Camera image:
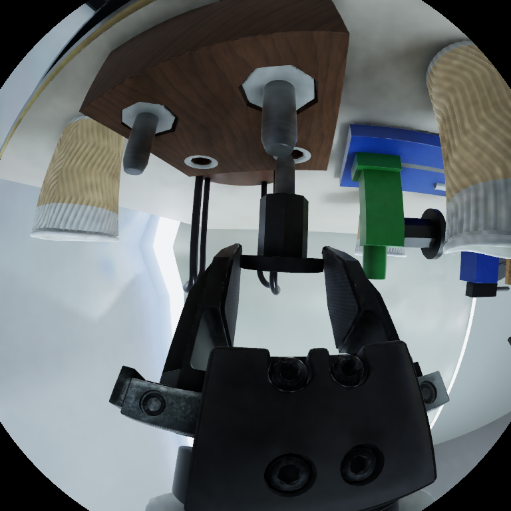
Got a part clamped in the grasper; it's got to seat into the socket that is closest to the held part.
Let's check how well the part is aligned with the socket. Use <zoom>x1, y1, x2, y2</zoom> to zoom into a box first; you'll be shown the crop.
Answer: <zoom>230, 130, 340, 240</zoom>
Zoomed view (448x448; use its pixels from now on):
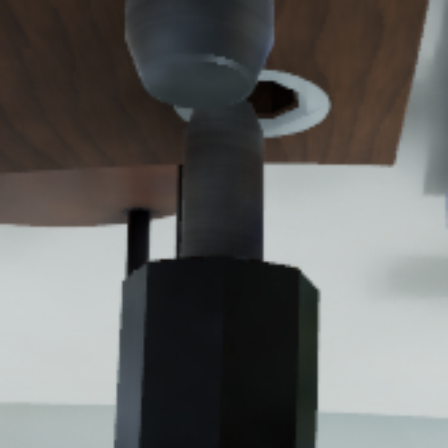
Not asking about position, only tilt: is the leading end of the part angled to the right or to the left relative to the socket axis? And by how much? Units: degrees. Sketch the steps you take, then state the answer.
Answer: Leading end at (224, 106)
30 mm back along its center line: (219, 330)
If it were straight, that would be at (220, 331)
The difference has a component of 0.8 px to the left
At about 8.39 px/mm, that's 0.8 / 8.39 = 0.1 mm
Its rear end leans asin(0.1 / 30) = 0° that way
=> 0 degrees
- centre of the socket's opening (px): (251, 105)
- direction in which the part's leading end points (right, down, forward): [0.05, -1.00, 0.00]
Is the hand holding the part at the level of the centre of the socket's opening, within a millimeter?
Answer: yes
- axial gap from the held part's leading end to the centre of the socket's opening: 0.5 mm
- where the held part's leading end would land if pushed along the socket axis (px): (224, 103)
